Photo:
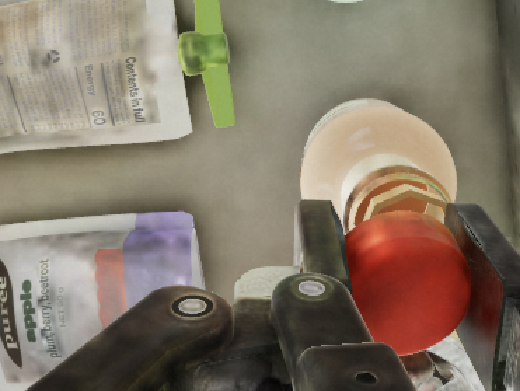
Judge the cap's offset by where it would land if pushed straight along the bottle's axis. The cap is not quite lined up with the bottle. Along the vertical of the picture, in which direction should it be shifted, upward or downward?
Upward
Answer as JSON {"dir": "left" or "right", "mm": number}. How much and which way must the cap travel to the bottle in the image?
{"dir": "right", "mm": 5.6}
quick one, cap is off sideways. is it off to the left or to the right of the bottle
to the left
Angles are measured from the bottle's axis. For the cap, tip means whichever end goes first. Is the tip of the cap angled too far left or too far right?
Too far left
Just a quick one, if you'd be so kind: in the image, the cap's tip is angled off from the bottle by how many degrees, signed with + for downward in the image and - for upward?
-12°
